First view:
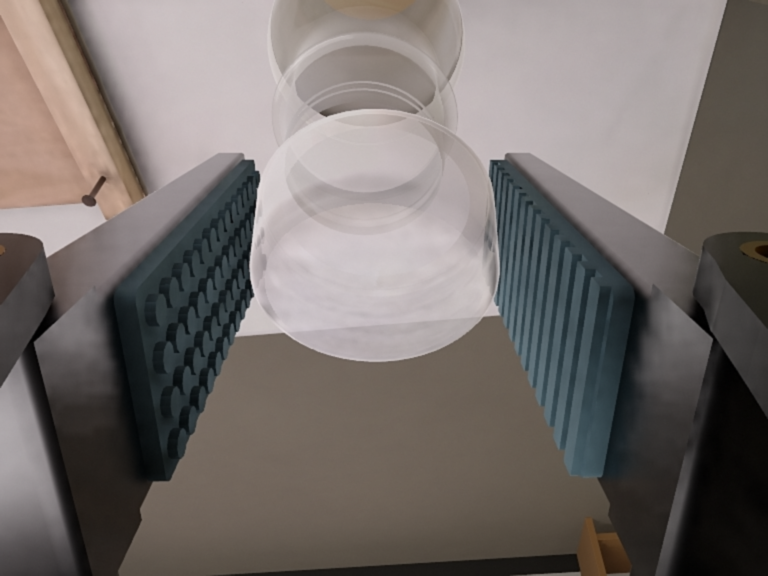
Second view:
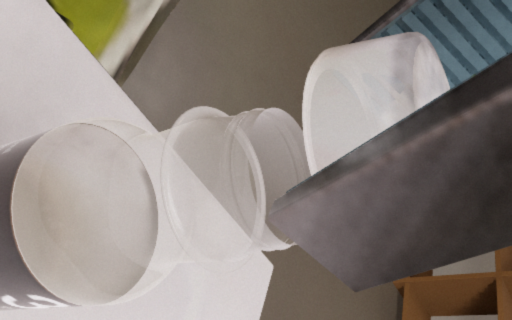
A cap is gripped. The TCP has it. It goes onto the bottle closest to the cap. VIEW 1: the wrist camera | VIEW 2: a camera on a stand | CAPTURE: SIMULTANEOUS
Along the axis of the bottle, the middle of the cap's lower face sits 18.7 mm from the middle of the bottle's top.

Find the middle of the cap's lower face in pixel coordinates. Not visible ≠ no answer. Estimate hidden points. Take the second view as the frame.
(346, 146)
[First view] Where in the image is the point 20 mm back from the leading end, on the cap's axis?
(374, 289)
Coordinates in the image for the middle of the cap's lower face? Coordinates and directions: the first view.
(375, 210)
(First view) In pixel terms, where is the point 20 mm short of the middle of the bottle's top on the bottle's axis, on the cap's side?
(362, 227)
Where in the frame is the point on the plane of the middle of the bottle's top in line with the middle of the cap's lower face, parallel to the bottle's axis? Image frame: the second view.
(273, 161)
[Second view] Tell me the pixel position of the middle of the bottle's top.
(275, 177)
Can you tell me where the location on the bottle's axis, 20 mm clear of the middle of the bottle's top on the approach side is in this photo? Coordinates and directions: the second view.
(355, 162)
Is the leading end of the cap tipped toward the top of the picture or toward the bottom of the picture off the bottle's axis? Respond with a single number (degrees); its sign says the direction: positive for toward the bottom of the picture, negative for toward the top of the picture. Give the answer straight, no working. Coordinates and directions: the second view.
-1
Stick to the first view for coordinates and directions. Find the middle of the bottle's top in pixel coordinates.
(364, 166)
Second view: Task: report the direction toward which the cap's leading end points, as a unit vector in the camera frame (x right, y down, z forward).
[-0.84, 0.15, 0.52]
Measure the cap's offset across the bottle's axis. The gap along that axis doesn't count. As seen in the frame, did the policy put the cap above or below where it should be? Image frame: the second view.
Above
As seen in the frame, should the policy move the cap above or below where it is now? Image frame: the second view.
Below
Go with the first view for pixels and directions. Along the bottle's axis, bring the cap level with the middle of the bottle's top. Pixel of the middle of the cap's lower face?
(375, 153)
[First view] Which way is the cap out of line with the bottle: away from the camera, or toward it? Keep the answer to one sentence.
It is out of line toward the camera.
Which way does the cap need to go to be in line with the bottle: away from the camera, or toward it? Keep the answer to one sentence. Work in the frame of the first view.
It needs to go away from the camera.
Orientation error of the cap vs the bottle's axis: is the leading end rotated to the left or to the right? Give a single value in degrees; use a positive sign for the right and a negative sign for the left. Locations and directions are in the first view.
1
